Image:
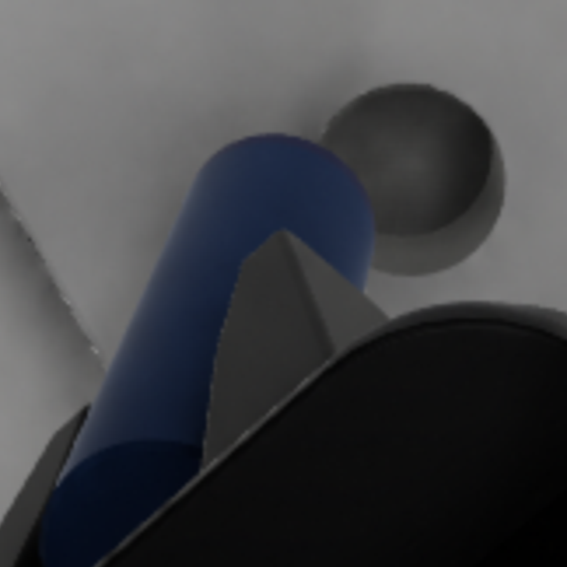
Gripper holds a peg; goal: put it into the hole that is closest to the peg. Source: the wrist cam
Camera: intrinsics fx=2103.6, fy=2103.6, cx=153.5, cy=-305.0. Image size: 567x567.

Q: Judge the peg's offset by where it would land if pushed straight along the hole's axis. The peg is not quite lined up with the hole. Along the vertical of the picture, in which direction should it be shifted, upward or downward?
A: Upward
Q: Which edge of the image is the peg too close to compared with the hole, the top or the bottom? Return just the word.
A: bottom
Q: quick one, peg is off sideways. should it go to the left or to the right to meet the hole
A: to the right
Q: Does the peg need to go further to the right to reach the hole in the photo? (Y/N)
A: Y
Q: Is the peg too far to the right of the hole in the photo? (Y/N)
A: N
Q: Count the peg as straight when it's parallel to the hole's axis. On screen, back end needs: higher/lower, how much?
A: Higher, 10°
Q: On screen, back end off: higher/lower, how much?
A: Lower, 10°
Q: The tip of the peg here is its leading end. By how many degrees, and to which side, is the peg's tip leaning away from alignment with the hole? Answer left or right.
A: 7 degrees, right
